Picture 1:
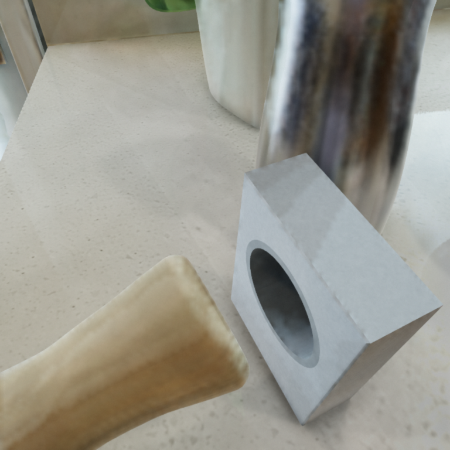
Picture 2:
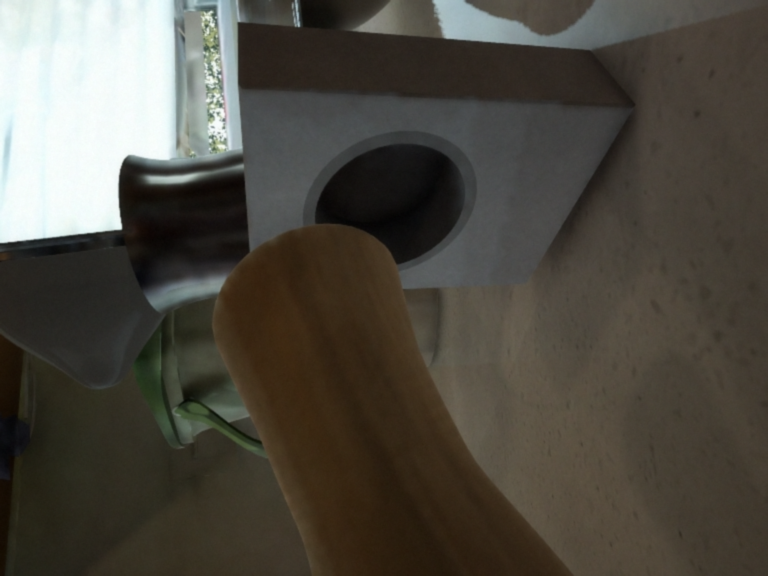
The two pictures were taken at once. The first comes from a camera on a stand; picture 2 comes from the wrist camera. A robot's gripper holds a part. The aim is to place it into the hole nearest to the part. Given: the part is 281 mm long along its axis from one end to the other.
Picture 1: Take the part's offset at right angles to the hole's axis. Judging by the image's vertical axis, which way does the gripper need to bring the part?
Down

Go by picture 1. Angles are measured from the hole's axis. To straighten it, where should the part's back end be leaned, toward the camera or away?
It should be leaned toward the camera.

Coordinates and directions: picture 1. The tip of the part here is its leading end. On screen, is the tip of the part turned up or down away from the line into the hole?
up

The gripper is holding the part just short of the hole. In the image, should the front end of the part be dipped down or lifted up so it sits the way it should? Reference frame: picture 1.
down

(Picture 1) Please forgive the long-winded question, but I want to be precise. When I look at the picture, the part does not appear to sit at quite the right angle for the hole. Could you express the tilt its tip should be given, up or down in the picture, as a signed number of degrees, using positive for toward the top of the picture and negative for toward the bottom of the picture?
-8°

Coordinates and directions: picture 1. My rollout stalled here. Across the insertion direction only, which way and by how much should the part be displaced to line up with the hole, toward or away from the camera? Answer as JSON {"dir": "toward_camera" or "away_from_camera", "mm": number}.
{"dir": "away_from_camera", "mm": 26.6}

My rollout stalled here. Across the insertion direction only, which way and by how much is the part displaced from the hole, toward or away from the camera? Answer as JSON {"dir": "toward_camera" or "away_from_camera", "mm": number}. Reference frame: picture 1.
{"dir": "toward_camera", "mm": 26.6}
